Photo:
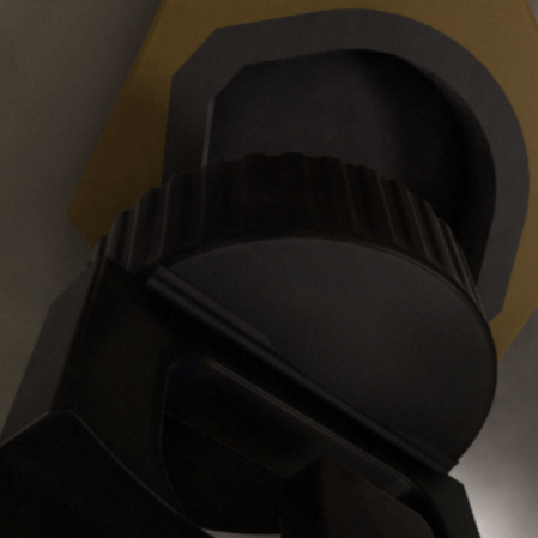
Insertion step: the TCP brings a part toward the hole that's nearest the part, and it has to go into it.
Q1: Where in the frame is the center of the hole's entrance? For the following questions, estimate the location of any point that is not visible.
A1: (352, 204)

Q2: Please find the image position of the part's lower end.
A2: (282, 320)

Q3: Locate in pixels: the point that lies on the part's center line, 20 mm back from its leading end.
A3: (287, 400)

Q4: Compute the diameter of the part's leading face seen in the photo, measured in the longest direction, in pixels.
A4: 389

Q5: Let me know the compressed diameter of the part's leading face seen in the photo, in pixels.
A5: 298

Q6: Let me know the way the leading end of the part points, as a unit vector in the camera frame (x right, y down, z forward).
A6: [-0.13, -0.60, 0.79]

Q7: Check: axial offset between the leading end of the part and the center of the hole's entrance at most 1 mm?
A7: No

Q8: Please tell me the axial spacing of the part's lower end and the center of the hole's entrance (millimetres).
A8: 43.7

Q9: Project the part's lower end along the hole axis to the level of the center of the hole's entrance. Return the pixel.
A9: (276, 245)

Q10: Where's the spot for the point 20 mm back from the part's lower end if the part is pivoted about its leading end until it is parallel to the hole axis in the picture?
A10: (285, 373)

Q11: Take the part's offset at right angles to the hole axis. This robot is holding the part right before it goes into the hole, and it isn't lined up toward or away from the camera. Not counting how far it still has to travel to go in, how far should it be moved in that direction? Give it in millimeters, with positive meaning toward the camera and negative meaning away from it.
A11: +5.5 mm

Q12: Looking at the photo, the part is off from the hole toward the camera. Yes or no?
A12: No

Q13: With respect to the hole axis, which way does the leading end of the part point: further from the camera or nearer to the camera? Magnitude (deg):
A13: 15° nearer

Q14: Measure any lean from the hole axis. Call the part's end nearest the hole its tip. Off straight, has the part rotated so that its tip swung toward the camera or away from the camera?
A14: Toward the camera
